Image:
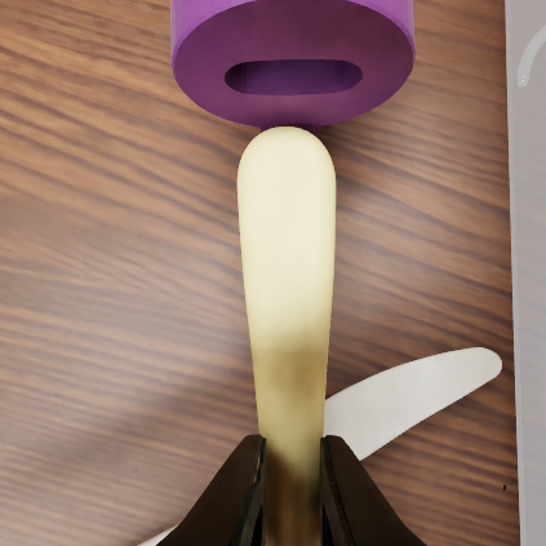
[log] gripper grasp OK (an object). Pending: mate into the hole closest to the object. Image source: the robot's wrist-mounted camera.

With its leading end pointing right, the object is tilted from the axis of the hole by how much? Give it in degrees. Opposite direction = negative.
0.5

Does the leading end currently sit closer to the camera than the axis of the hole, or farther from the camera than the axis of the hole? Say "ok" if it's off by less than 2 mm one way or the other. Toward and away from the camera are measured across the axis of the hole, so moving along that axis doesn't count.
Farther

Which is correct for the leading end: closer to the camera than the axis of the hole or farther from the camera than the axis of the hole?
Farther

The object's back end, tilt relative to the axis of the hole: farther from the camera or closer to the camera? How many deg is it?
Closer, 2.9°

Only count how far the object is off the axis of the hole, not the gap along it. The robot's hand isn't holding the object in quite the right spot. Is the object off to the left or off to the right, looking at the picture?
It's off to the left.

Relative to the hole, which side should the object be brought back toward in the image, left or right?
Right

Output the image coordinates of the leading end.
(285, 128)

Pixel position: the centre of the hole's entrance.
(293, 78)

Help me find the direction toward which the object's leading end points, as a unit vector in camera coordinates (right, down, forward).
[-0.03, -0.99, 0.12]

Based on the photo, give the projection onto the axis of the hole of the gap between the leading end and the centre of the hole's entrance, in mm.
2.2 mm

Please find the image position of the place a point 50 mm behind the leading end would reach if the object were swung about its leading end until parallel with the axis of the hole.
(292, 346)

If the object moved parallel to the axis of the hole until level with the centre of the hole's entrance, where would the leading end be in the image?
(284, 119)
